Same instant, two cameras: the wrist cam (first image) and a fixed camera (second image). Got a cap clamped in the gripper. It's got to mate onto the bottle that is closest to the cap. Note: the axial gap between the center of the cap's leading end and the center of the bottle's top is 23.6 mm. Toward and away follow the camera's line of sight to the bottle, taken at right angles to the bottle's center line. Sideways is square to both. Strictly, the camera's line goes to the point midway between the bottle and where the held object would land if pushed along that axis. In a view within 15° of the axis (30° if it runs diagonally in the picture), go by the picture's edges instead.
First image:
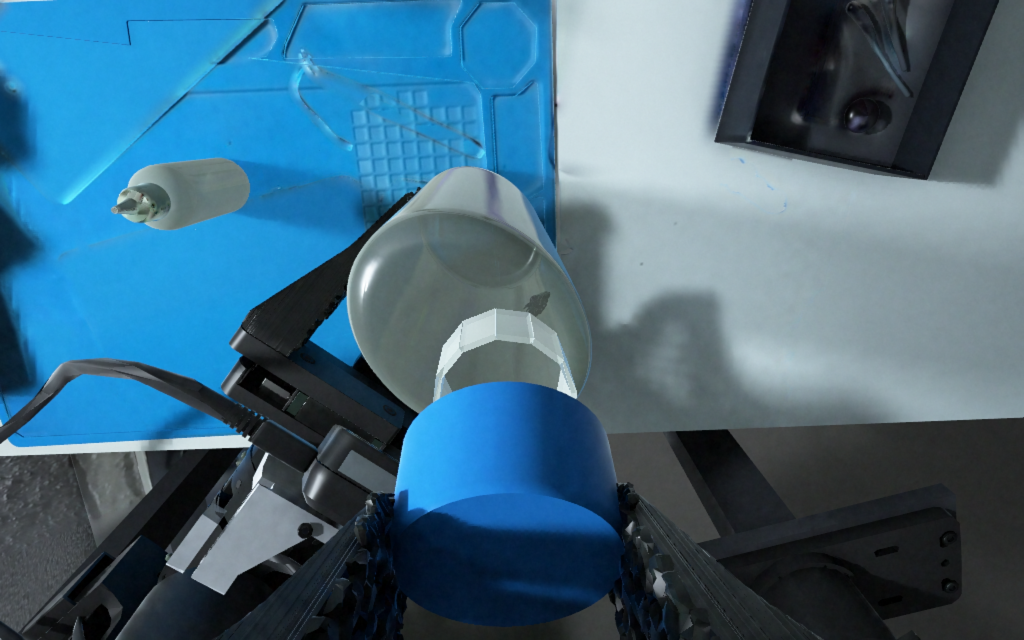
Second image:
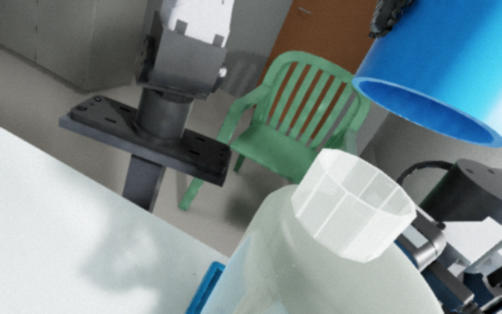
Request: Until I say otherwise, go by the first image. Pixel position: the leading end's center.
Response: (506, 459)

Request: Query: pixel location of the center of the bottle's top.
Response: (504, 401)

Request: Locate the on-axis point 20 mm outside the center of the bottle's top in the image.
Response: (506, 450)

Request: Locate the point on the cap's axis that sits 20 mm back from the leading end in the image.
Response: (508, 558)

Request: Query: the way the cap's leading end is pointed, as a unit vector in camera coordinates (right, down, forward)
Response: [-0.02, -0.58, 0.81]

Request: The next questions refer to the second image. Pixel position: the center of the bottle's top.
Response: (365, 179)

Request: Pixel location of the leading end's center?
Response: (418, 111)

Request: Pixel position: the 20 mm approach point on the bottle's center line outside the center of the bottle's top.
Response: (408, 123)

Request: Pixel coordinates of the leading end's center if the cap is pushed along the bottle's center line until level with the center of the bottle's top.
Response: (366, 180)

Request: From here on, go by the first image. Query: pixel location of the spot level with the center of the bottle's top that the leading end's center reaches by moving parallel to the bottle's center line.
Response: (503, 400)

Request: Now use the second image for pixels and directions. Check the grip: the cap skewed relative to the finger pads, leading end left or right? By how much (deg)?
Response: 0°

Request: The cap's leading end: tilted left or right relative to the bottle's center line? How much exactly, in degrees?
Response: right, 5°

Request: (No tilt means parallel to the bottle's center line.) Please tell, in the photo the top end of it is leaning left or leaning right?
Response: left

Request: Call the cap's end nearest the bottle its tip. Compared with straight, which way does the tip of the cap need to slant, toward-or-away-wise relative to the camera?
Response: Away from the camera

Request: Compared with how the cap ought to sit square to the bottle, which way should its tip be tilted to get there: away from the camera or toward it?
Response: Away from the camera

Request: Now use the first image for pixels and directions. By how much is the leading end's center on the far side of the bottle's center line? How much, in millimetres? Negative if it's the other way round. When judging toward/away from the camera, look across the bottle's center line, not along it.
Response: -0.3
